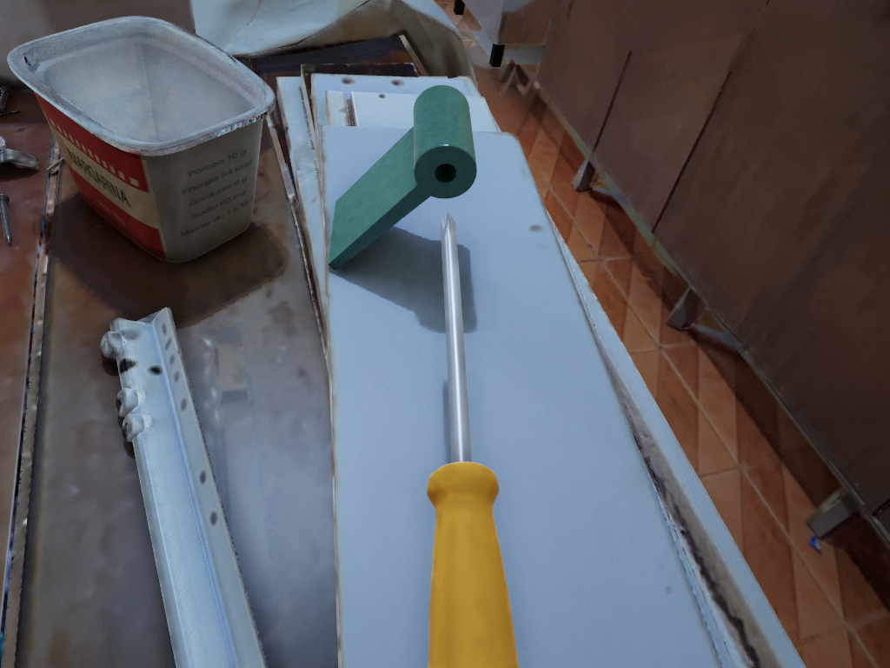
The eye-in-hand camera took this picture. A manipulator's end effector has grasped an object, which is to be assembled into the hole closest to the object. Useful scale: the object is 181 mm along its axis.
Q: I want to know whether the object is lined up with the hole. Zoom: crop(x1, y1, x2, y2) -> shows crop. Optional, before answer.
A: crop(370, 120, 540, 290)
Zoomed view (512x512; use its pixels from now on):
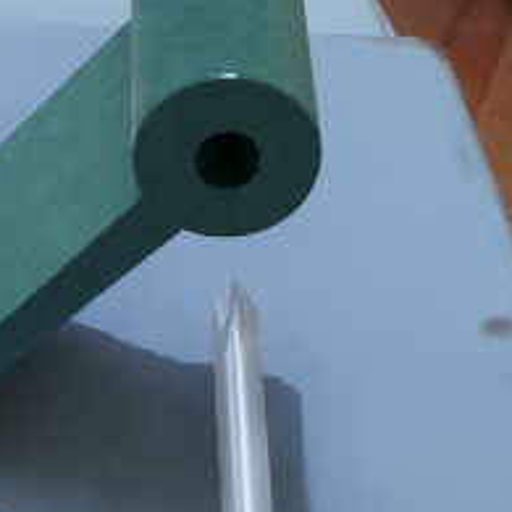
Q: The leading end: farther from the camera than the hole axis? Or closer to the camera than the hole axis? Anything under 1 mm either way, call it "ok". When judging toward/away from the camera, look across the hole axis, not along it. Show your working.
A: Leading end at [233, 279], hole at [227, 160]
Gap along the axis ≈ 23.9 mm
Pushed straight in, it lands at [224, 148]
Its miss has a component of 12.9 px closer to the camera
Scale that way ≈ 7.51 px/mm
Offset = 12.9 / 7.51 = 1.7 mm
So: Closer
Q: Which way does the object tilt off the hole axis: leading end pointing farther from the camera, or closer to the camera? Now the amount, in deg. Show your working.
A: Leading end at [233, 279]
30 mm back along its center line: [244, 496]
If it were straight, that would be at [245, 475]
The difference has a component of 21.7 px farther from the camera
At about 7.61 px/mm, that's 21.7 / 7.61 = 2.9 mm
Its rear end leans asin(2.9 / 30) = 6° that way, so its leading end points closer to the camera
So: Closer, 6°
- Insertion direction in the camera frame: [-0.04, -0.75, 0.67]
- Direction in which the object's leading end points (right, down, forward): [-0.04, -0.81, 0.59]
